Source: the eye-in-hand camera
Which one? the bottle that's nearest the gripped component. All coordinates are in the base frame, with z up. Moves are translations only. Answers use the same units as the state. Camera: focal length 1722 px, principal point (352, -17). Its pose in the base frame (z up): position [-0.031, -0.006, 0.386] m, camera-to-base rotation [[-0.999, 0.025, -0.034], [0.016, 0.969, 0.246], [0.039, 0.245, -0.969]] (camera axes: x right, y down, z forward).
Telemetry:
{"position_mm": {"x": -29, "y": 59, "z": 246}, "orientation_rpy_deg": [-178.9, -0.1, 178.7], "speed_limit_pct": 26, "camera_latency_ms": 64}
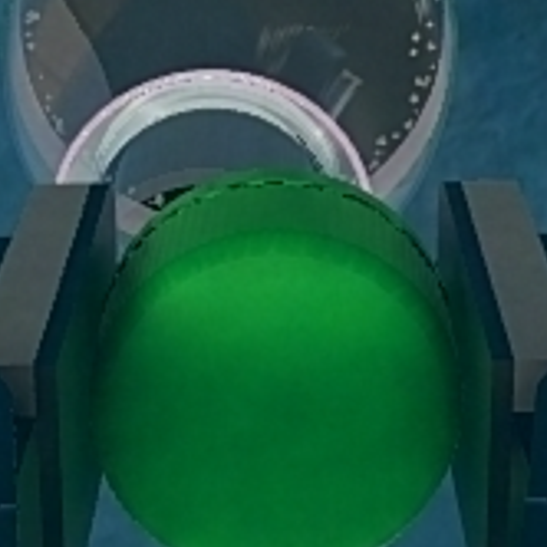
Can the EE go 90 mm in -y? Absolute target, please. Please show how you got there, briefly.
Now at {"x": -29, "y": 59, "z": 246}
Move by {"x": 0, "y": -90, "z": 0}
x: -29 + 0 = -29
y: 59 - 90 = -31
z: 246 + 0 = 246
Answer: {"x": -29, "y": -31, "z": 246}
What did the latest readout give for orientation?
[-178.9, -0.1, 178.7]
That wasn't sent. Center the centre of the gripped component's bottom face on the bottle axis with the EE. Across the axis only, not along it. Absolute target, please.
{"x": -22, "y": 59, "z": 246}
